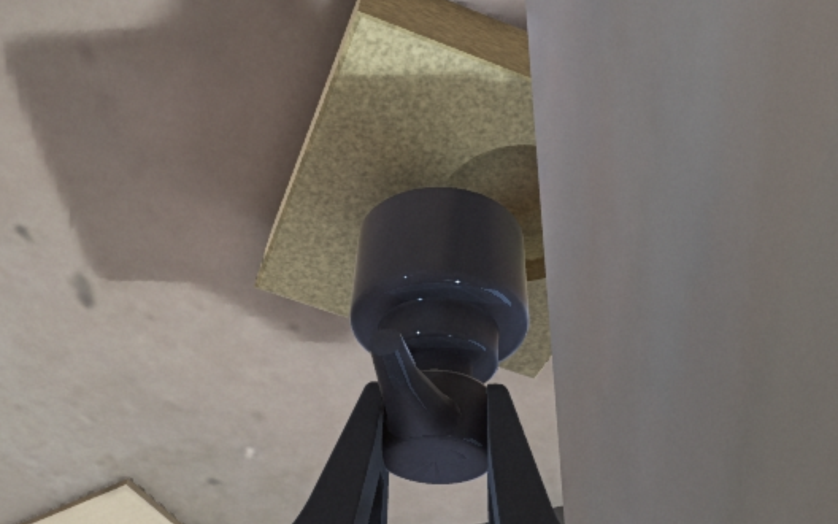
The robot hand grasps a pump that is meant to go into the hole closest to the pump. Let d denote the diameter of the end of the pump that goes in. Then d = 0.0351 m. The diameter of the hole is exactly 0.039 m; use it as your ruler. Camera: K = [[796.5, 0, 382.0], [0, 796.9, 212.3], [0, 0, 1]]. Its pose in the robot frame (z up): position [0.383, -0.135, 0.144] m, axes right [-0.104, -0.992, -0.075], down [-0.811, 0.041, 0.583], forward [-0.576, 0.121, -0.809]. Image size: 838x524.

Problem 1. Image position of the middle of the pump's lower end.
(440,243)

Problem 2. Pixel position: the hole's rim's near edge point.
(518,144)

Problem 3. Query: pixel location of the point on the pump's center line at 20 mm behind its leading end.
(438,321)

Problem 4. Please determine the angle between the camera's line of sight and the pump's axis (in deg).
50

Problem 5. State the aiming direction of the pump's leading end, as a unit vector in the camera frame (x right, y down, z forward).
[0.07, -0.74, 0.67]

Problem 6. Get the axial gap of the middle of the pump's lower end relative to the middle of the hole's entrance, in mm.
16

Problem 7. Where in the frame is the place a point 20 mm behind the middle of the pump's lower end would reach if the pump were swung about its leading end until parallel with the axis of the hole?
(438,307)

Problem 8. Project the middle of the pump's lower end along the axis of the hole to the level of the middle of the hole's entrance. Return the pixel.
(441,201)

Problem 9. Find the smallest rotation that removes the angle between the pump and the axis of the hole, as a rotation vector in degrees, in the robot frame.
[1, 12, 0]

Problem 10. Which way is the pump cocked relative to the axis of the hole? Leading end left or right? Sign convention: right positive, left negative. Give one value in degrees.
1

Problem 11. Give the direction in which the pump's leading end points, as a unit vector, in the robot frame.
[0.21, -0.01, -0.98]

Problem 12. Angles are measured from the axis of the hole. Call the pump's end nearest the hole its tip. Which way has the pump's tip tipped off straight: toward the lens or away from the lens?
Toward the lens, by 12°.

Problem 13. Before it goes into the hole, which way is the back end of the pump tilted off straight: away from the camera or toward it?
The back end is tilted 12° away from the camera.

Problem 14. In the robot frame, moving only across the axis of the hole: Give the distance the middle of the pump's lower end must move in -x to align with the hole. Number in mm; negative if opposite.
5

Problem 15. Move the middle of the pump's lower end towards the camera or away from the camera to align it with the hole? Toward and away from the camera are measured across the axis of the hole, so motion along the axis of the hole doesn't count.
Away

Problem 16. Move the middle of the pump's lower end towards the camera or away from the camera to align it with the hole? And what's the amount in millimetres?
5 mm away
